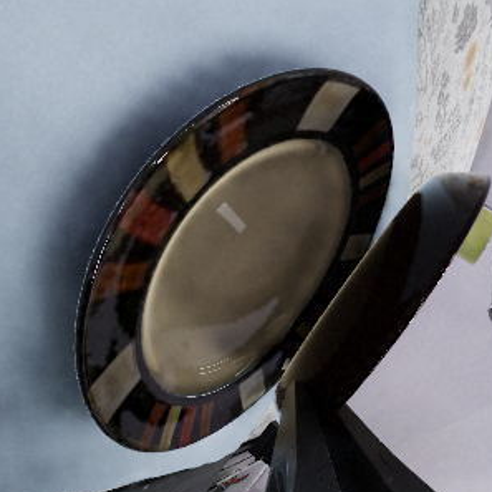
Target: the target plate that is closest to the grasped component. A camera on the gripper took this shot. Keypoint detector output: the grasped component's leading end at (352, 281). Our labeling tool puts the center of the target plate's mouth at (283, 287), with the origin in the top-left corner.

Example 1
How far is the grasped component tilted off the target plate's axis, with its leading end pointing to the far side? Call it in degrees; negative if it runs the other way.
-12
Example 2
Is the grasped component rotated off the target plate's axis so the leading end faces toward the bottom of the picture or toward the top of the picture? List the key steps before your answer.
Leading end at (352, 281)
20 mm back along its center line: (379, 301)
If it were straight, that would be at (379, 299)
The difference has a component of 1.3 px toward the bottom of the picture
At about 1.68 px/mm, that's 1.3 / 1.68 = 0.8 mm
Its rear end leans asin(0.8 / 20) = 2° that way, so its leading end points toward the top of the picture
Answer: up
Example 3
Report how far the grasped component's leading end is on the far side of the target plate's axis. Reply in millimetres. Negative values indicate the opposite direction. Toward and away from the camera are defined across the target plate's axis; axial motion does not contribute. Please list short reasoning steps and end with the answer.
Leading end at (352, 281), target plate at (283, 287)
Gap along the axis ≈ 21.9 mm
Pushed straight in, it lands at (323, 263)
Its miss has a component of 19.8 px to the far side
Scale that way ≈ 0.65 px/mm
Offset = 19.8 / 0.65 = 30.5 mm
Answer: 30.5
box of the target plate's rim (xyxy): [88, 80, 391, 442]
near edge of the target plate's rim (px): (126, 217)
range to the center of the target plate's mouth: 17.7 cm
